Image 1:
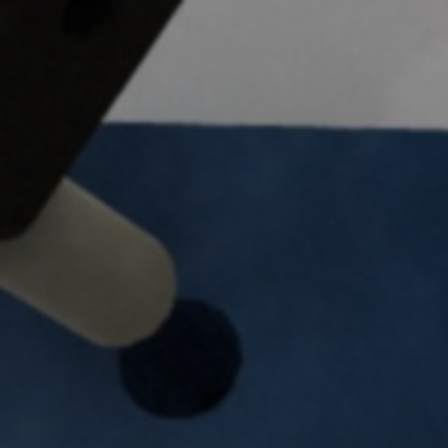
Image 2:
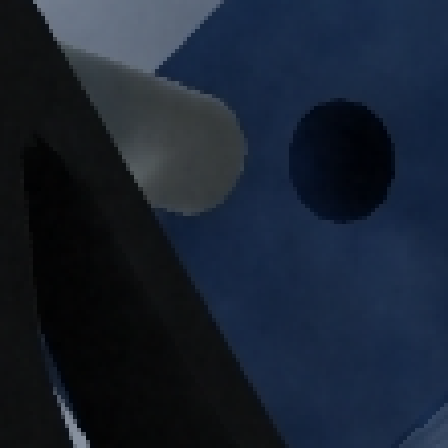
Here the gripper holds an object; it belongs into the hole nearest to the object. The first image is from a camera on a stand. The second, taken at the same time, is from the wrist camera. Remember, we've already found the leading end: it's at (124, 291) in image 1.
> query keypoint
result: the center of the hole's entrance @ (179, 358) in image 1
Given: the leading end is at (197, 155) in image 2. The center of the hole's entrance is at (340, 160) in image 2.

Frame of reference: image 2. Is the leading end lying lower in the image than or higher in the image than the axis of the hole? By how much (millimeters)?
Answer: 0.5 mm higher
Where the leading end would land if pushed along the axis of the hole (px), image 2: (325, 155)
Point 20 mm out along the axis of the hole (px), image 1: (119, 278)
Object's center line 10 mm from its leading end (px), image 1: (74, 259)
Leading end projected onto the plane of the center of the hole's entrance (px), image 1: (187, 374)

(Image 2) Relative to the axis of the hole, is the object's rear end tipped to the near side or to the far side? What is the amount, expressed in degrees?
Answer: 2.2° to the near side

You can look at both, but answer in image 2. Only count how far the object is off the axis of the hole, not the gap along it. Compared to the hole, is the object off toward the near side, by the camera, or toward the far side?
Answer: Toward the far side, 1.4 mm.

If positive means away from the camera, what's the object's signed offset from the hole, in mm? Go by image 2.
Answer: +1.4 mm
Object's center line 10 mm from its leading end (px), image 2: (132, 135)
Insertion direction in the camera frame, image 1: [0.20, 0.33, 0.92]
